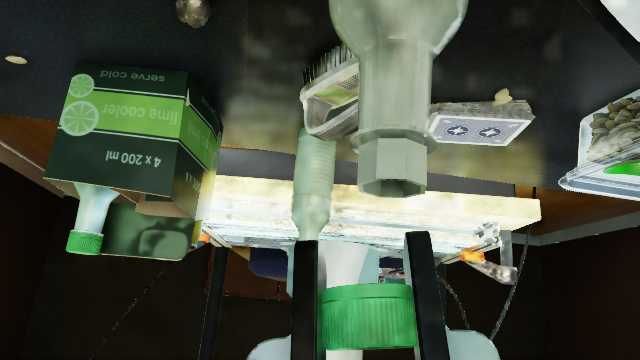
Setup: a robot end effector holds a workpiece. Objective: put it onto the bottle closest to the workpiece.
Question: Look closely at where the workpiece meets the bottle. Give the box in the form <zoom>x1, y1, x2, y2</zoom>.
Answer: <zoom>220, 50, 510, 340</zoom>
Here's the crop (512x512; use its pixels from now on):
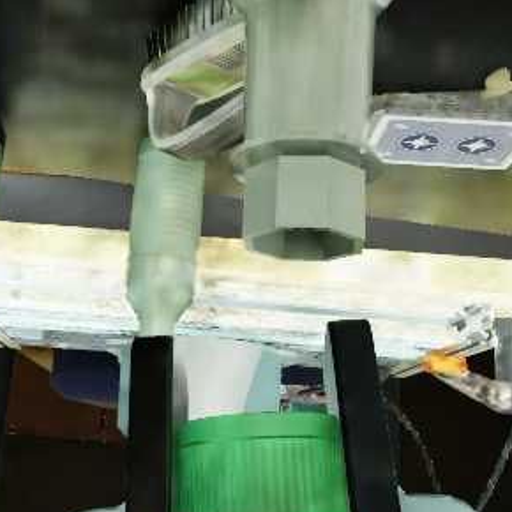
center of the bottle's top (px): (302, 245)
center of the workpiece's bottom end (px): (257, 422)
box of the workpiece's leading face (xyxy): [177, 411, 339, 432]
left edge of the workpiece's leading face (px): (178, 427)
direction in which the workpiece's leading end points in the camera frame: [-0.04, -0.93, 0.37]
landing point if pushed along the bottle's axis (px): (265, 250)
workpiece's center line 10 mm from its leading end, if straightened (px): (254, 487)
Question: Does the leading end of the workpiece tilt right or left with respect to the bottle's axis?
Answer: left
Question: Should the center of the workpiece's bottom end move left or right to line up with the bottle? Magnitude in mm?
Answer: right, 6.3 mm
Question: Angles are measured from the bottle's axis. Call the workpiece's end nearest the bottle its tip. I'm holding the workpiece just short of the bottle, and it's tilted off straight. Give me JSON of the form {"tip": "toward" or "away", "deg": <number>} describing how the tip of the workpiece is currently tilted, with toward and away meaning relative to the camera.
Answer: {"tip": "away", "deg": 4}
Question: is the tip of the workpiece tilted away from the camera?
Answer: yes
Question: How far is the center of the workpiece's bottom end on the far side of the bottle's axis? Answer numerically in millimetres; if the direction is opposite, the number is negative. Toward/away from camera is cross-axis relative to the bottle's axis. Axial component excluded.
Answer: 4.0
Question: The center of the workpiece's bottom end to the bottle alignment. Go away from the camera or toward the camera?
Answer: toward
